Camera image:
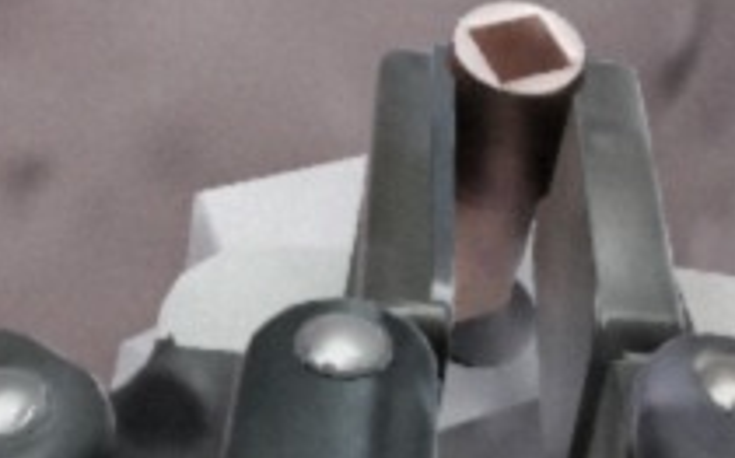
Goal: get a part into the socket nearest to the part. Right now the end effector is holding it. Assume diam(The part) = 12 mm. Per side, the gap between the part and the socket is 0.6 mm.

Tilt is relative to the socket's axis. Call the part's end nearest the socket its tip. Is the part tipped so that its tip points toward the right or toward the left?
Its tip points toward the right.
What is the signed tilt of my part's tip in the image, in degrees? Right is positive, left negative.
6°
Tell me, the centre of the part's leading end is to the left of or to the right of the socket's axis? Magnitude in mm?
Left, 1.4 mm
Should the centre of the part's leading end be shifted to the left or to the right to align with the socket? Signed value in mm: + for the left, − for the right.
-1.4
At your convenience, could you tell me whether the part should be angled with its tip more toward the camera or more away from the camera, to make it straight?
Away
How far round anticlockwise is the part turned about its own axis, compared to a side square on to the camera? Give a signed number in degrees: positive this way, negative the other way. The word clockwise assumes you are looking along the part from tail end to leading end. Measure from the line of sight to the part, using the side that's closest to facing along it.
+34
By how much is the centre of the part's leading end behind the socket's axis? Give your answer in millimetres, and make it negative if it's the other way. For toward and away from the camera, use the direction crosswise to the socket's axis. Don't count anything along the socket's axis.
-2.8
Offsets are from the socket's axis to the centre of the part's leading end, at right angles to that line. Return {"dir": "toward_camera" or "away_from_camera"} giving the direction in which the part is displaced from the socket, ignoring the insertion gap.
{"dir": "toward_camera"}
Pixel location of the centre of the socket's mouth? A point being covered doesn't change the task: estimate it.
(475, 312)
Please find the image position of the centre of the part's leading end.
(468, 292)
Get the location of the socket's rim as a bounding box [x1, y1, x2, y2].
[412, 258, 536, 368]
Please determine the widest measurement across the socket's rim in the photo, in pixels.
126 px
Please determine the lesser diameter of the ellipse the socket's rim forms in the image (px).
107 px
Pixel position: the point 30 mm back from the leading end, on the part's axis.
(512, 79)
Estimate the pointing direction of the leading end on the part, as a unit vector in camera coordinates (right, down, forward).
[-0.19, 0.70, 0.69]
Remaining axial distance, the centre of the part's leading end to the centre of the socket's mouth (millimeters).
7.2 mm
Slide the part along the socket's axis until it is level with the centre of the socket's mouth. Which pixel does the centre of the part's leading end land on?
(453, 329)
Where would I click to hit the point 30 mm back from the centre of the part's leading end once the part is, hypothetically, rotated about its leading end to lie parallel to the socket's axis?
(542, 107)
